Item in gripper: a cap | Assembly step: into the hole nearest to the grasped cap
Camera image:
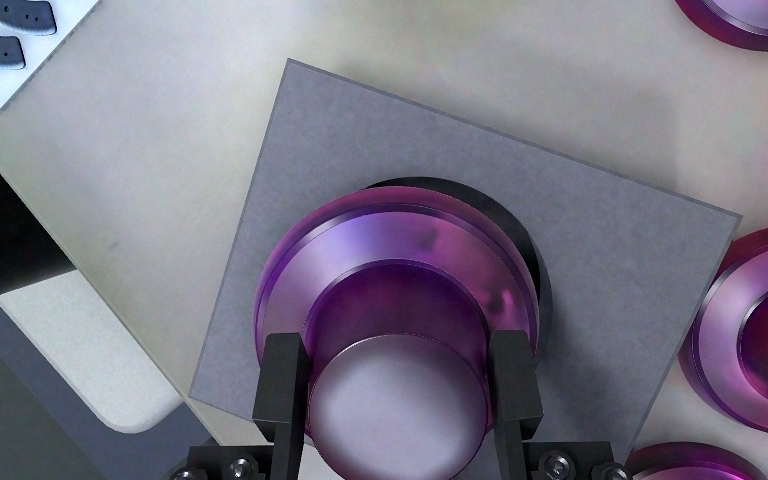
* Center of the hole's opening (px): (417, 308)
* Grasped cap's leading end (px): (395, 328)
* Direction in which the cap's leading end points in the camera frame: [0.01, -0.24, 0.97]
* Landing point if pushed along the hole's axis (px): (402, 309)
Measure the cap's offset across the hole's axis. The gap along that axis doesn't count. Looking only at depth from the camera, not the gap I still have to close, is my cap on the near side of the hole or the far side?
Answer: It's on the far side.
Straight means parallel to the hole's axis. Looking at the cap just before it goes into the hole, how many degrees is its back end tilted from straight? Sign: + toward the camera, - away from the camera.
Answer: -2°
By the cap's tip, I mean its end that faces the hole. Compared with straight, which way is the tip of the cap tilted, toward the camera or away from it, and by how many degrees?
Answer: Toward the camera, 2°
